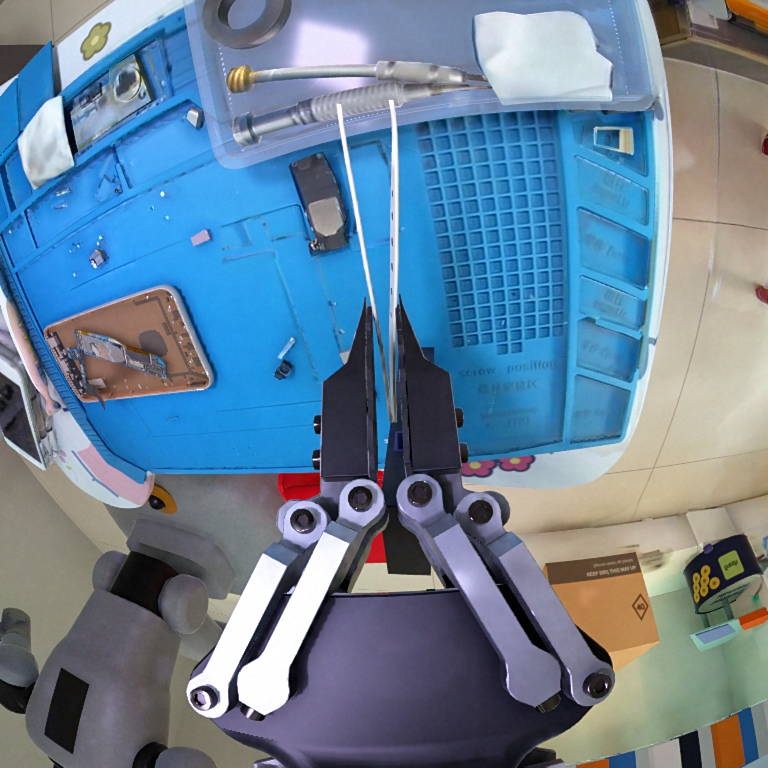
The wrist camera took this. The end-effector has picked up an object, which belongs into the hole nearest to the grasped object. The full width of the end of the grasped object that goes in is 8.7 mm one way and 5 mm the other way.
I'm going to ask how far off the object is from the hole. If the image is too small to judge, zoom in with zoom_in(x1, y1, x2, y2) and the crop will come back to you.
zoom_in(300, 370, 430, 500)
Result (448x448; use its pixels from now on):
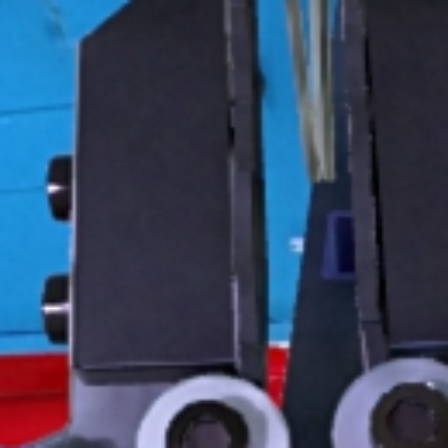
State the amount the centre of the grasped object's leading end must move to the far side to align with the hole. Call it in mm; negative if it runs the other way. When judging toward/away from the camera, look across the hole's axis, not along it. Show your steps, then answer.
Leading end at x=318, y=161, hole at x=355, y=244
Gap along the axis ≈ 11.7 mm
Pushed straight in, it lands at x=323, y=238
Its miss has a component of 8.9 px to the far side
Scale that way ≈ 5.88 px/mm
Offset = 8.9 / 5.88 = 1.5 mm
Final answer: -1.5
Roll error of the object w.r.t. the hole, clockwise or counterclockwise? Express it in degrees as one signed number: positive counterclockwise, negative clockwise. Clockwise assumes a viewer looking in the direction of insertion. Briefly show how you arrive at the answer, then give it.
Across its leading end, its midline runs from x=304, y=162 to x=331, y=159
Matched to the hole, that would run from x=304, y=161 to x=331, y=161
So it's rolled about 12° counterclockwise
Final answer: 12
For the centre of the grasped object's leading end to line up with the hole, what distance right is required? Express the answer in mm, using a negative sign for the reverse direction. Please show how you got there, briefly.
Leading end at x=318, y=161, hole at x=355, y=244
Gap along the axis ≈ 11.7 mm
Pushed straight in, it lands at x=323, y=238
Its miss has a component of 31.2 px left
Scale that way ≈ 8.61 px/mm
Offset = 31.2 / 8.61 = 3.6 mm
Final answer: 3.6
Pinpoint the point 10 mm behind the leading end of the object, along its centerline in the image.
x=312, y=88
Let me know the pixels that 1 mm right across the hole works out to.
8.6
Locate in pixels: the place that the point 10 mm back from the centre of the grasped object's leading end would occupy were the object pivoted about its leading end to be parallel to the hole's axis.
x=312, y=89
